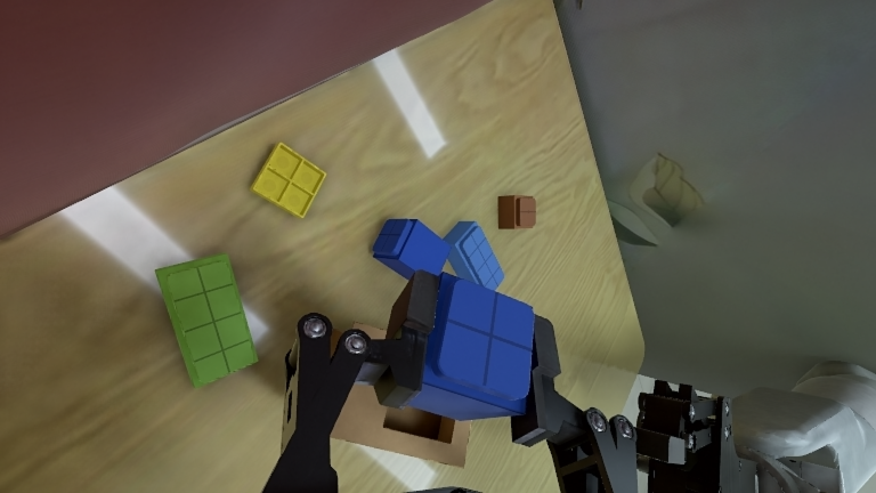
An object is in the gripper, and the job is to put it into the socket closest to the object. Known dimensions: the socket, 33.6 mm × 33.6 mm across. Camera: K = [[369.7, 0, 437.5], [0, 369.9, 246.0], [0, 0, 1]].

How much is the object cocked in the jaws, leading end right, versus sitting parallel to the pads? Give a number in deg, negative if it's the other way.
0.0
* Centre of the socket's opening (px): [425, 398]
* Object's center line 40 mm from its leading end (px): [485, 338]
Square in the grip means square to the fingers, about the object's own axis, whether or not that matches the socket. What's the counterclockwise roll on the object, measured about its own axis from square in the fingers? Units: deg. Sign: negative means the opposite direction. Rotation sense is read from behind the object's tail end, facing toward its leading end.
-0.1
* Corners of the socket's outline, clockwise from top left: [401, 354], [463, 371], [451, 444], [382, 427]
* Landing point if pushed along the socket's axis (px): [404, 375]
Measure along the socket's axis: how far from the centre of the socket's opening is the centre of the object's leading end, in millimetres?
Can't tell exactly from nearly end-on: probably 46 to 66 mm. A side view would help.
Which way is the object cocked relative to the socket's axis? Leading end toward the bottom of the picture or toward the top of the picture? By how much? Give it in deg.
Down, 3.4 degrees
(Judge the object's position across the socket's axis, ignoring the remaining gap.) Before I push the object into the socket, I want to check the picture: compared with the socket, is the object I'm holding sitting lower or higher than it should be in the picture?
higher
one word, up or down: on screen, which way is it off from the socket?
up
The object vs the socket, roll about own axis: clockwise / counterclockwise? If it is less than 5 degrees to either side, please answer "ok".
ok
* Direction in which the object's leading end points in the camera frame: [-0.39, 0.43, 0.82]
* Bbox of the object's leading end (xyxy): [376, 308, 475, 421]
